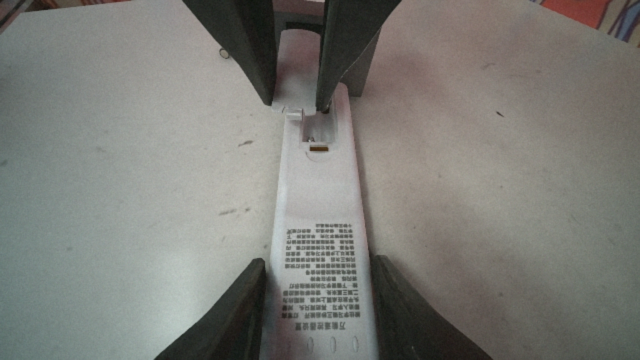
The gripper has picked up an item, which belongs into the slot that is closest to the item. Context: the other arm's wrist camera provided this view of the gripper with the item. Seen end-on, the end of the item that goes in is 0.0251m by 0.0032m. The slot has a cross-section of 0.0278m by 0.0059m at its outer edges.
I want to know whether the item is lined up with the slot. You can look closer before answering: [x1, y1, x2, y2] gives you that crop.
[220, 0, 380, 160]
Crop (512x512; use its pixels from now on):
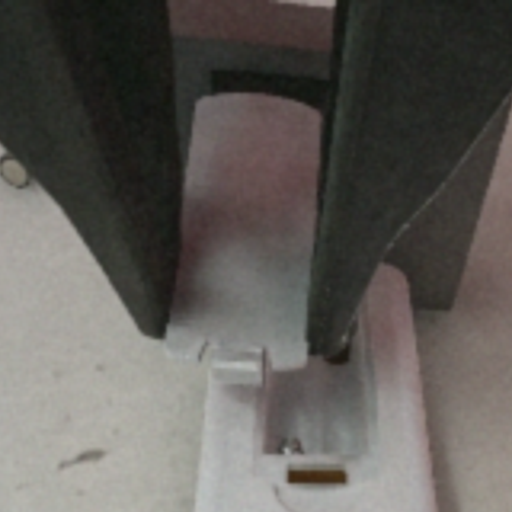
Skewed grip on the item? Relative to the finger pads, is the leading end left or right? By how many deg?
0 deg
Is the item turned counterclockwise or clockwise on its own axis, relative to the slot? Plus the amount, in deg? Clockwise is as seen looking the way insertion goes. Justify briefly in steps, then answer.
Across its leading end, its midline runs from (215, 94) to (305, 104)
Matched to the slot, that would run from (215, 94) to (305, 104)
So it's rolled about 0°
Final answer: 0 deg
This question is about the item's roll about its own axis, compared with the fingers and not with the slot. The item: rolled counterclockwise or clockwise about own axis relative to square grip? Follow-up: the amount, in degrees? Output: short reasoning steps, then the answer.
Across its leading end, its midline runs from (215, 94) to (305, 104)
Square in the fingers, that would run from (215, 94) to (305, 105)
So it's rolled about 1° counterclockwise
Final answer: Counterclockwise, 1 deg
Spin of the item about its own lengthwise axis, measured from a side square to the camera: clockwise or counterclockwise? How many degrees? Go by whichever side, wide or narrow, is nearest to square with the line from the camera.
Counterclockwise, 6 deg
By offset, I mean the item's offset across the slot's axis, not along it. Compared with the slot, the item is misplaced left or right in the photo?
Left
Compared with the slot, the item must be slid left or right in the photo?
Right
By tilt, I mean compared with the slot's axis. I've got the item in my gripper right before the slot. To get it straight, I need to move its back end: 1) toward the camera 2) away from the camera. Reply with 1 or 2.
1
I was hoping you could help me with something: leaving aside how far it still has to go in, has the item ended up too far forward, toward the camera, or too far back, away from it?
forward
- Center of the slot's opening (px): (276, 89)
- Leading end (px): (260, 99)
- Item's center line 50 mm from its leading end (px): (241, 308)
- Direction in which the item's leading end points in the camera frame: [0.05, -0.96, 0.27]
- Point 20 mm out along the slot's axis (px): (271, 136)
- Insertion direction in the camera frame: [0.01, -0.85, 0.52]
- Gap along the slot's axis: 8.7 mm
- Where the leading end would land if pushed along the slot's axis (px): (262, 80)
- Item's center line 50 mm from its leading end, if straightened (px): (243, 242)
